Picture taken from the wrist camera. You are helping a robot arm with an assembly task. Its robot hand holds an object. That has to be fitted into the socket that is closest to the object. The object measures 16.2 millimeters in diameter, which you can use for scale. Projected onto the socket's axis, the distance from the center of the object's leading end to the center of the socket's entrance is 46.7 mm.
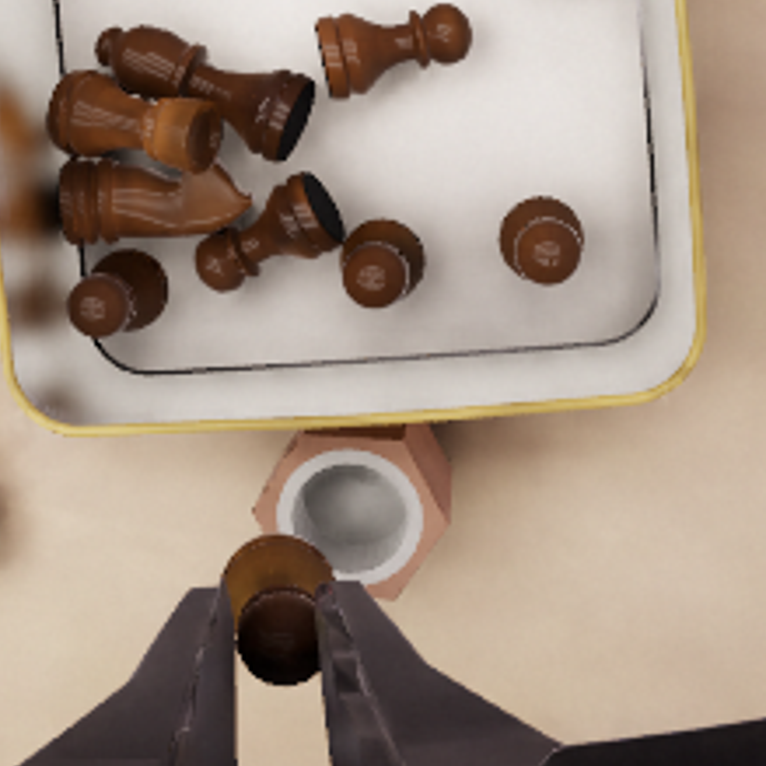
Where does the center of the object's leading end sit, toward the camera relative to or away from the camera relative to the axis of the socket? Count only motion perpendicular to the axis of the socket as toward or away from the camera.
Toward
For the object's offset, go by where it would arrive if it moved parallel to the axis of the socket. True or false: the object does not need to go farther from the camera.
False
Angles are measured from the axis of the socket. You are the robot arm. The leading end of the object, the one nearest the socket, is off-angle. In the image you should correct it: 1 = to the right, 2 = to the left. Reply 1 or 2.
1
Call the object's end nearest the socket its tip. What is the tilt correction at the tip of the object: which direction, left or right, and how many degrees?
Right, 9°
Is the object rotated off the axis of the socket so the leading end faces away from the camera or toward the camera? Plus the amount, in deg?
Away, 9 deg
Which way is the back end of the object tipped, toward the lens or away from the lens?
Toward the lens
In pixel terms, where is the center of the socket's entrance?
(349, 519)
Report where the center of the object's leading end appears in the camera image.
(277, 584)
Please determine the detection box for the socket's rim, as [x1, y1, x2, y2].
[291, 463, 407, 573]
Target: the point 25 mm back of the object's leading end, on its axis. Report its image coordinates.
(285, 644)
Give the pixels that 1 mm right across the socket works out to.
5.6
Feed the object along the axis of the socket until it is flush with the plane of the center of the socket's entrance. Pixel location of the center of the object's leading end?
(317, 483)
